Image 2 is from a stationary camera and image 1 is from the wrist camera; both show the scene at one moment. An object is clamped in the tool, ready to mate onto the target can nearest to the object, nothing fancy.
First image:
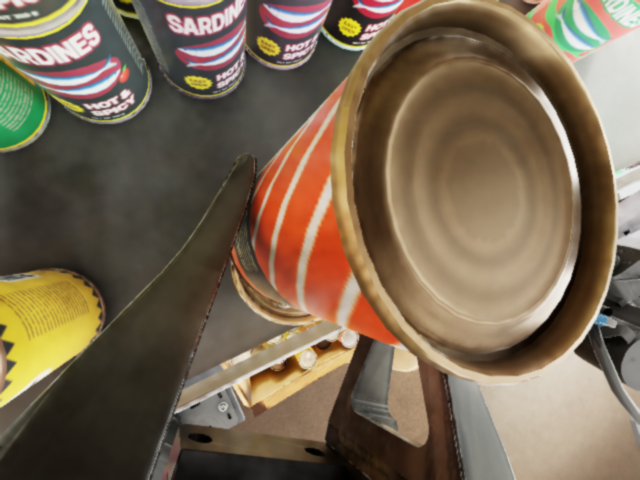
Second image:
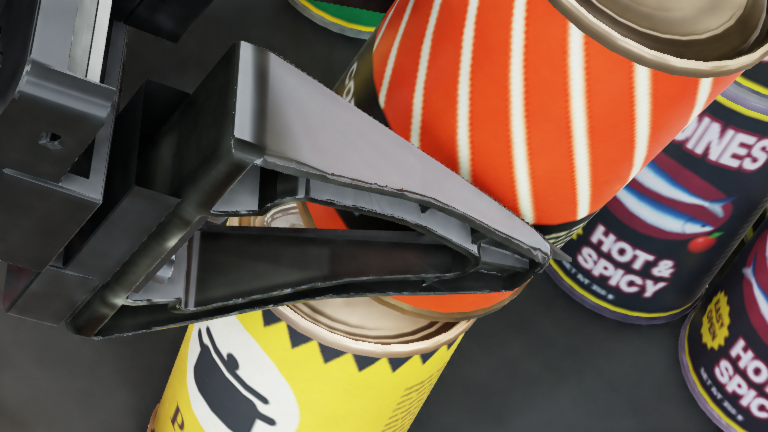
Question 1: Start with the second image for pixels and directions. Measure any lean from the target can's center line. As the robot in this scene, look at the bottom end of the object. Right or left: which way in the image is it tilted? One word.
left
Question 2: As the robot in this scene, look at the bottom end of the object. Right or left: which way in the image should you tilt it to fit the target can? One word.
right
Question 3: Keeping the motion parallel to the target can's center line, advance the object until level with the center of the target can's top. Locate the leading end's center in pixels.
[407, 221]
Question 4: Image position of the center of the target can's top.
[366, 235]
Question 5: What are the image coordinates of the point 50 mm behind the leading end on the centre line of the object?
[539, 58]
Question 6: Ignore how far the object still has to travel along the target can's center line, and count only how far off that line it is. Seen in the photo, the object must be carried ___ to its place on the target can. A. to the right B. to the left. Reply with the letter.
B
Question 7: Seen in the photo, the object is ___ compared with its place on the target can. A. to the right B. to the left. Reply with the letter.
A
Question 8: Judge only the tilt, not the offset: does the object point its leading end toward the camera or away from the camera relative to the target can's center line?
Away
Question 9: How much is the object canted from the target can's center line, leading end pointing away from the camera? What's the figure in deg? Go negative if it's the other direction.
+5
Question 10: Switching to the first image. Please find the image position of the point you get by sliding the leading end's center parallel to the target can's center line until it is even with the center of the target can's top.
[294, 235]
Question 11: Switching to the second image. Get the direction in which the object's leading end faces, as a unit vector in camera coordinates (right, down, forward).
[-0.40, 0.48, 0.78]
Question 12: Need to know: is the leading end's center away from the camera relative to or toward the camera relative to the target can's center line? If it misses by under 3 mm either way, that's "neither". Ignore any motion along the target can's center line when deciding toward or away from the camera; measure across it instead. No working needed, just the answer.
Away
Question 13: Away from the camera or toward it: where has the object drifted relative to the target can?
Away from it
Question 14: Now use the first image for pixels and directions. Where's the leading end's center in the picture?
[297, 235]
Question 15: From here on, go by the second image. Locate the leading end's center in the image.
[418, 199]
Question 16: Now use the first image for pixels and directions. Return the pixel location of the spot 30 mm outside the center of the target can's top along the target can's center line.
[316, 264]
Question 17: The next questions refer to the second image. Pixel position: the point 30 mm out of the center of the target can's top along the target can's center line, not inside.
[413, 135]
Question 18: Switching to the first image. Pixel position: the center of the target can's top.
[298, 259]
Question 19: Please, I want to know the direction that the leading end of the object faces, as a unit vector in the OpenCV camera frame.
[-0.40, 0.06, 0.91]
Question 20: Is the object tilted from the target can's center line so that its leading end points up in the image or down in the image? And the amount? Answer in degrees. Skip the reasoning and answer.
Down, 3°
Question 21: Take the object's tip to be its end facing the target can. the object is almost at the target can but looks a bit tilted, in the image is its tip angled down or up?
its tip is angled down.
